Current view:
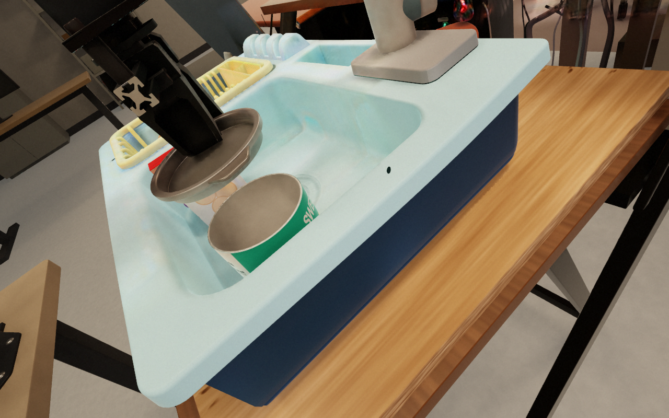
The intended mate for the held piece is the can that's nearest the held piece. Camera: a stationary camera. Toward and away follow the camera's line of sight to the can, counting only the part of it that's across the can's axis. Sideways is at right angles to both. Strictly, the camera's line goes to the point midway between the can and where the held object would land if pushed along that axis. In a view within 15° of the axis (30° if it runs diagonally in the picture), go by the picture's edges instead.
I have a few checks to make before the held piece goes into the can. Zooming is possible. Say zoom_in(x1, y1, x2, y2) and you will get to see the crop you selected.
zoom_in(130, 90, 340, 300)
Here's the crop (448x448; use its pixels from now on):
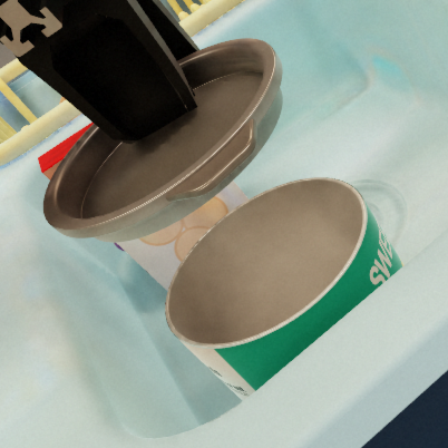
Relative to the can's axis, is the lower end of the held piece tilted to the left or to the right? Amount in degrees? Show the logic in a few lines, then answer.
Lower end at x=183, y=153
10 mm back along its center line: x=153, y=120
If it were straight, that would be at x=156, y=119
The difference has a component of 2.7 px to the left
At about 4.6 px/mm, that's 2.7 / 4.6 = 0.6 mm
Its tail end leans asin(0.6 / 10) = 3° that way, so its lower end points to the right
Answer: right, 3 degrees
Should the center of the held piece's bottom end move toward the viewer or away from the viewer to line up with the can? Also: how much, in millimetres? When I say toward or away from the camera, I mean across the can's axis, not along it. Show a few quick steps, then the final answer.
Lower end at x=183, y=153, can at x=263, y=253
Gap along the axis ≈ 34.6 mm
Pushed straight in, it lands at x=263, y=253
Its miss has a component of 0.8 px away from the viewer
Scale that way ≈ 2.04 px/mm
Offset = 0.8 / 2.04 = 0.4 mm
Answer: toward, 0.4 mm
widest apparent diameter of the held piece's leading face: 240 px
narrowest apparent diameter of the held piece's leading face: 95 px
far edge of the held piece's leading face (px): x=157, y=120
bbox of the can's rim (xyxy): [168, 179, 361, 343]
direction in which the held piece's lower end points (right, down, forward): [0.42, 0.63, 0.65]
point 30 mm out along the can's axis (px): x=195, y=168
